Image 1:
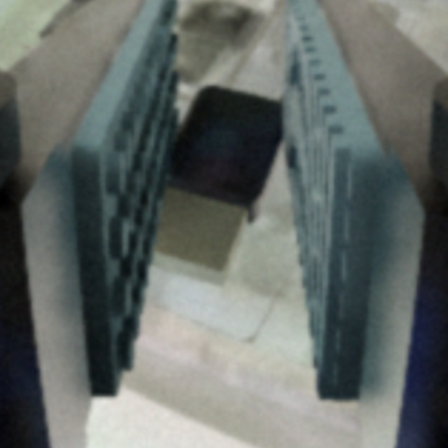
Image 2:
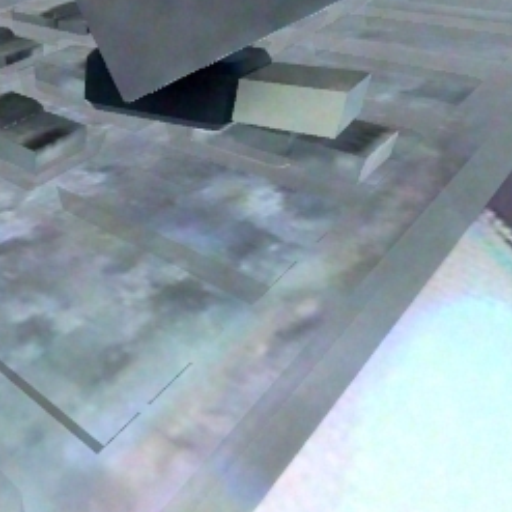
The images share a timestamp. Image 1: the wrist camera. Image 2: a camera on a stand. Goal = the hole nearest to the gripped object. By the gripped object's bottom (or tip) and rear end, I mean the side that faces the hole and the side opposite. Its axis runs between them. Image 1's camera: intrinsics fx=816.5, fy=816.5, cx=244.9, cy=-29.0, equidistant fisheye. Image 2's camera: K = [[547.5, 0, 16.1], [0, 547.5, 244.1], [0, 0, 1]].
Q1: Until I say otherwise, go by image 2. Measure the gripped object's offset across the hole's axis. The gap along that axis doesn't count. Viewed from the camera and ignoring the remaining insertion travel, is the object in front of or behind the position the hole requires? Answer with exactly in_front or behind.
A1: in_front
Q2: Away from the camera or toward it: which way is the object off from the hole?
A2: toward
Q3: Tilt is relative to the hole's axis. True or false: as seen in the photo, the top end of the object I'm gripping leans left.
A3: False
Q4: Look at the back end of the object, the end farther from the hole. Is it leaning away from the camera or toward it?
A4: Away
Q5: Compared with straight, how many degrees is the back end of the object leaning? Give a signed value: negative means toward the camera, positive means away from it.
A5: +10°
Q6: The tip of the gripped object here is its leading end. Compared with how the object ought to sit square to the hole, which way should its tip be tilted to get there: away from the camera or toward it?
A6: Away from the camera
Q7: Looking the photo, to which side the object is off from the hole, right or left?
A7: Right
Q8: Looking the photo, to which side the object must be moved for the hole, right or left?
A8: Left
